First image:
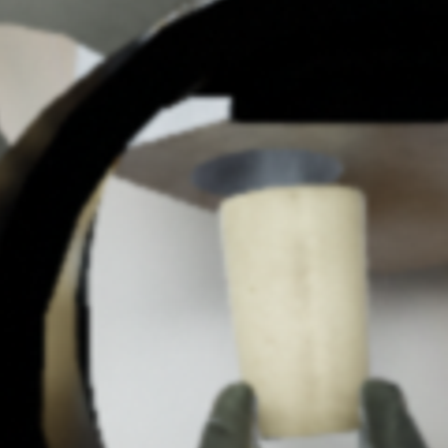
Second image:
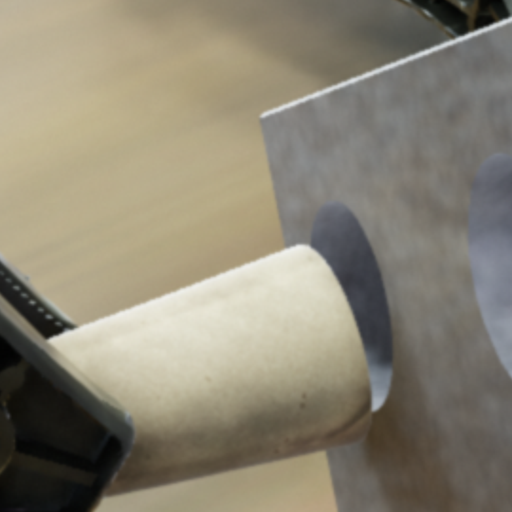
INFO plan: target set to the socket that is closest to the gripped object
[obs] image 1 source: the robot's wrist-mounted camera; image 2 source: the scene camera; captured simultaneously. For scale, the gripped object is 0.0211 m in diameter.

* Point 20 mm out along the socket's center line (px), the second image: (166, 342)

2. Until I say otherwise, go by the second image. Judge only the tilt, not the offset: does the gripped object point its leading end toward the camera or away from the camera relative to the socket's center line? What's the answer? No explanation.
Toward

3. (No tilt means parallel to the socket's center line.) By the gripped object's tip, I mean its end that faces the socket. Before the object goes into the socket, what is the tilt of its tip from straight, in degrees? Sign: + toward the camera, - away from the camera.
+2°
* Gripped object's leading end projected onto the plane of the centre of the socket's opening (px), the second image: (362, 336)
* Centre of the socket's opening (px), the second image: (350, 306)
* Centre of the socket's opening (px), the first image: (266, 175)

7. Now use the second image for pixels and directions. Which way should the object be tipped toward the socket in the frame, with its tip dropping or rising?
dropping

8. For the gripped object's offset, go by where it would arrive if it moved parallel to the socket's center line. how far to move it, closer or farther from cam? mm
farther, 1.9 mm
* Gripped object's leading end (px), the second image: (330, 343)
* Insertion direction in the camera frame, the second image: [0.96, -0.18, 0.23]
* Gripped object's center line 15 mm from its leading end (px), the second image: (193, 383)
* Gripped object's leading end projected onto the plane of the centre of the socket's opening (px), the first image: (289, 177)
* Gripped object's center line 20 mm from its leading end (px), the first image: (302, 349)
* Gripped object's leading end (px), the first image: (291, 201)
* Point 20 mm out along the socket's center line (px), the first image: (273, 319)

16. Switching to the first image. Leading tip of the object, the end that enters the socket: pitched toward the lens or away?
Toward the lens
